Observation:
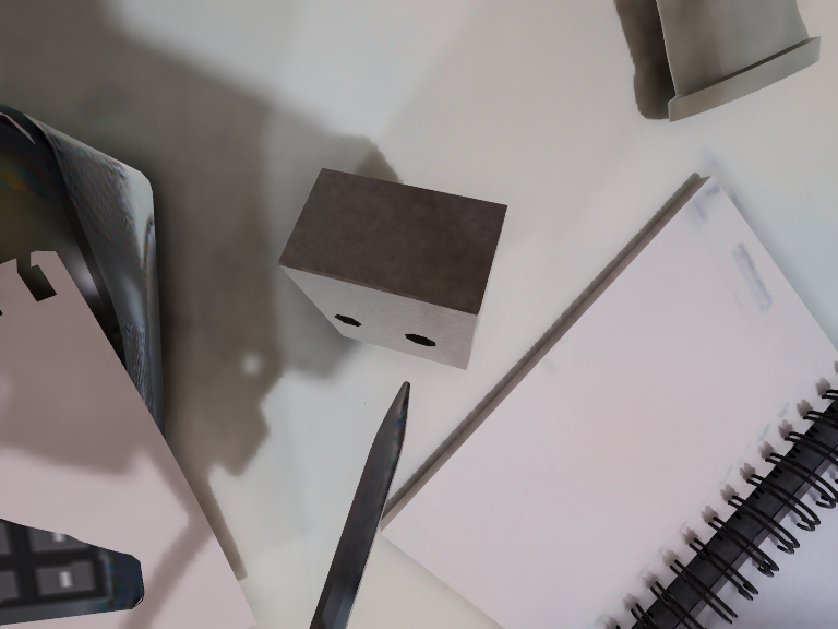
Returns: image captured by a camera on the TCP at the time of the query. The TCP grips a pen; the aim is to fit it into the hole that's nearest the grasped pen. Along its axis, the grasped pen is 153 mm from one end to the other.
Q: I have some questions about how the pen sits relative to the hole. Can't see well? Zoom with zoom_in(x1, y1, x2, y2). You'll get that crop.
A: zoom_in(310, 290, 550, 530)
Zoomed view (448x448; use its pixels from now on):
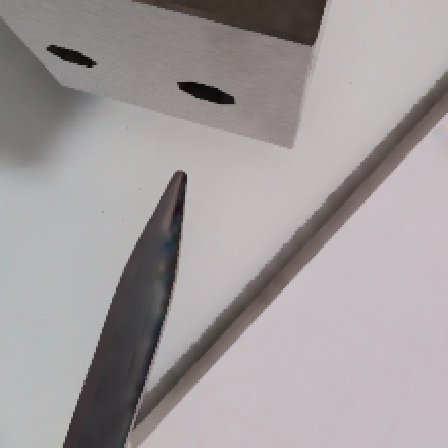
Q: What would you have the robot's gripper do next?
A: Tilt the pen's tail end 2° to the near side, pivoting on its leading end. Shift the pen 3.5 mm to the far side. Then slide it straight in.
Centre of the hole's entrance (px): (206, 93)
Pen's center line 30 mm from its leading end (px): (110, 405)
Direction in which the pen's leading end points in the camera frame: [0.29, -0.92, 0.27]
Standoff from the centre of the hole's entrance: 12.1 mm
